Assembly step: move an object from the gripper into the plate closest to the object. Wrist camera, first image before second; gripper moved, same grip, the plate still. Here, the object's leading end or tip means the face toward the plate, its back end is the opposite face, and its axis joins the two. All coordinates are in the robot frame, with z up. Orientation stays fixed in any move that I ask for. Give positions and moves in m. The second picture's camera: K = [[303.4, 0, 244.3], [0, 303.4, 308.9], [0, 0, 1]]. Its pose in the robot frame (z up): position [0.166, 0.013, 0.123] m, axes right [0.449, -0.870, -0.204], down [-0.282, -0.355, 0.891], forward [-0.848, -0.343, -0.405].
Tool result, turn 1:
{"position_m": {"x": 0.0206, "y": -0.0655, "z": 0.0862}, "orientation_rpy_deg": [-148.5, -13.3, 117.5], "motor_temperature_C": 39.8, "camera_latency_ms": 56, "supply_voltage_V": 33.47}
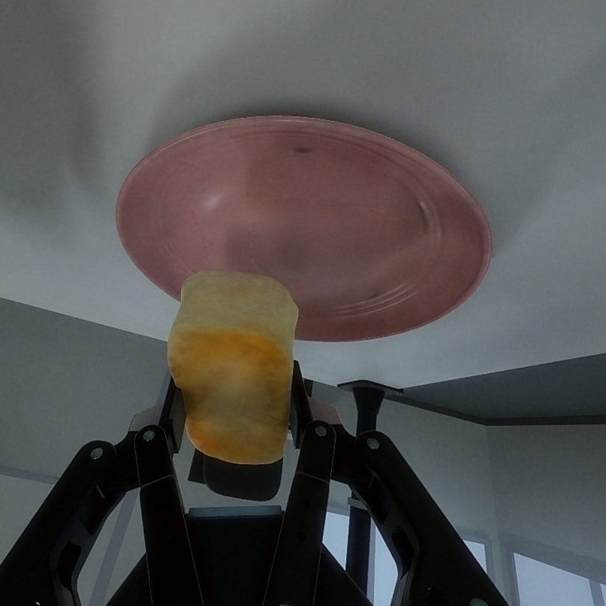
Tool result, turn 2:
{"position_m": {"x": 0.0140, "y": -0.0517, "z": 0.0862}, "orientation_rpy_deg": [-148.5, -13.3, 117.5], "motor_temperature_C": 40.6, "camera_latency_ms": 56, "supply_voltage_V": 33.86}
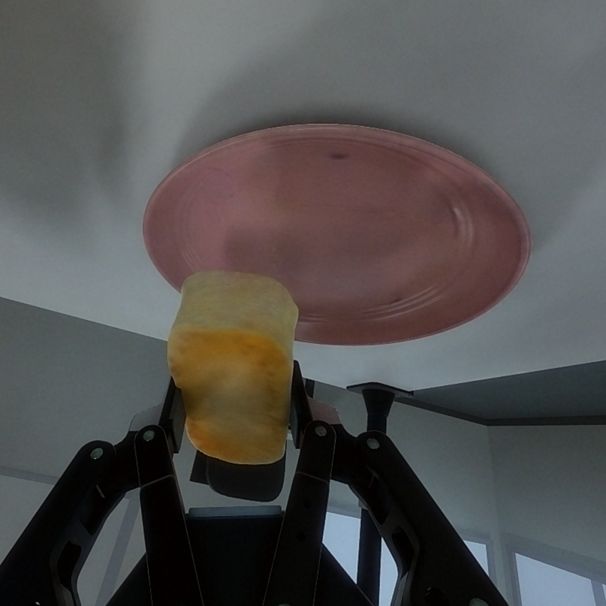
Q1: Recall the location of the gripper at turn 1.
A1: {"x": 0.0206, "y": -0.0655, "z": 0.0862}
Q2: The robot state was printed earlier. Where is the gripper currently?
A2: {"x": 0.0140, "y": -0.0517, "z": 0.0862}
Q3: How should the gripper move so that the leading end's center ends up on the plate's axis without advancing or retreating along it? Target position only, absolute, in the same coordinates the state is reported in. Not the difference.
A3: {"x": 0.0353, "y": -0.0755, "z": 0.0862}
